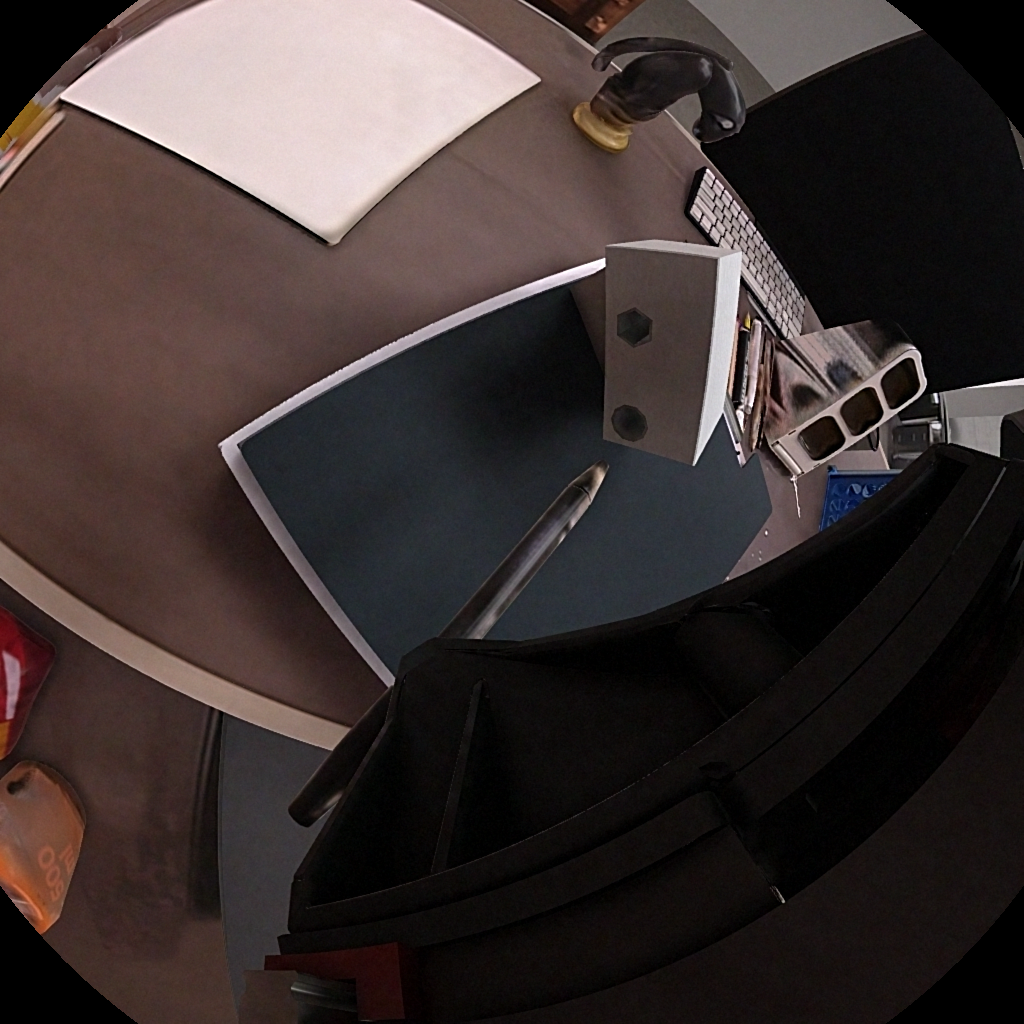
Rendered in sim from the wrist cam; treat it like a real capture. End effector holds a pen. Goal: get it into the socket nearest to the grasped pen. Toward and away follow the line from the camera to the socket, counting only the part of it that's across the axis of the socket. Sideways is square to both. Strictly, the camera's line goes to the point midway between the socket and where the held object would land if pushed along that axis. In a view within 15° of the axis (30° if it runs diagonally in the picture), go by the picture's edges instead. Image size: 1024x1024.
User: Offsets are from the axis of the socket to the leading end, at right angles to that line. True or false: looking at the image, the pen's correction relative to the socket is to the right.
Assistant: False

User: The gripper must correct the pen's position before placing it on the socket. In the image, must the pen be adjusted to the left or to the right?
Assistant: To the left

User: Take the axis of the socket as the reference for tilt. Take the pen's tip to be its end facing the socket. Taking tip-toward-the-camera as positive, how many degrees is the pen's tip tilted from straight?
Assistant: 10 degrees

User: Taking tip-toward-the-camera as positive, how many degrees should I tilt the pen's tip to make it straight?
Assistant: -10 degrees

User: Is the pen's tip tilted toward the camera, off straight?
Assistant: Yes.
